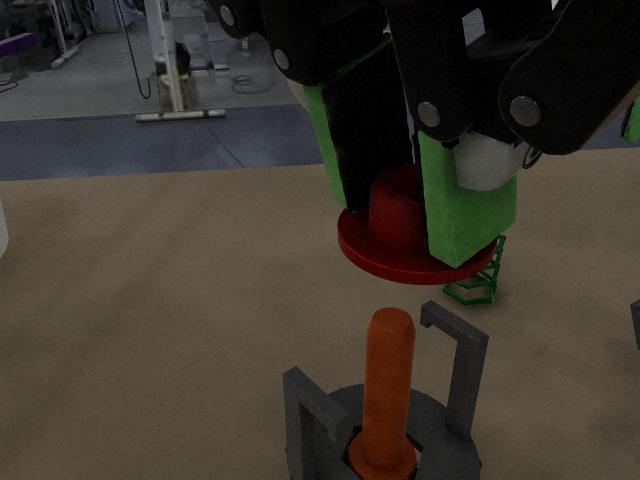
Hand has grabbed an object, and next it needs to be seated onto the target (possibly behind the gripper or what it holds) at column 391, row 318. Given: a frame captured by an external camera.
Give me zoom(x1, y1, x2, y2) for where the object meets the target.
zoom(310, 120, 570, 380)
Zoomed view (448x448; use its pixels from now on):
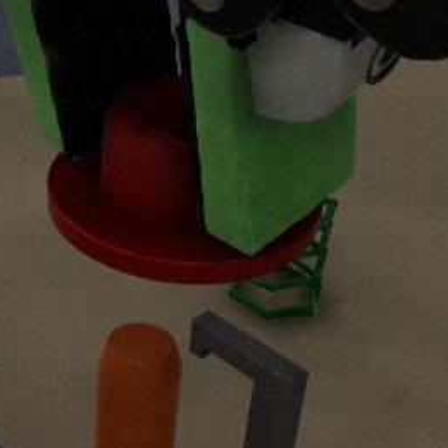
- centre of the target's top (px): (140, 342)
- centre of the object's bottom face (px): (181, 203)
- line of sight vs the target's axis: 50 degrees
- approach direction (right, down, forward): [0.01, 0.85, 0.53]
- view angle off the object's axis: 56 degrees
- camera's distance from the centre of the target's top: 16.2 cm
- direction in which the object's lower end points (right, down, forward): [0.02, 0.83, 0.56]
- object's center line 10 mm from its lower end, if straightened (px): (186, 143)
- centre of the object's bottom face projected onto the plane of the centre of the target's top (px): (168, 341)
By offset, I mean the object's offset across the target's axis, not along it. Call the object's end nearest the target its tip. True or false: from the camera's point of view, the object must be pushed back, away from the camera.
False
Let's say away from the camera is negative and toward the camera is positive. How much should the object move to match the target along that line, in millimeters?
+1.1 mm
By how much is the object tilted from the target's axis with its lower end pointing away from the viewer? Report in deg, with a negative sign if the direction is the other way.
+2
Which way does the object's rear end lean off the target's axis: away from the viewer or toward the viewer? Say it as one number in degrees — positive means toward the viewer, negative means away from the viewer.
+2
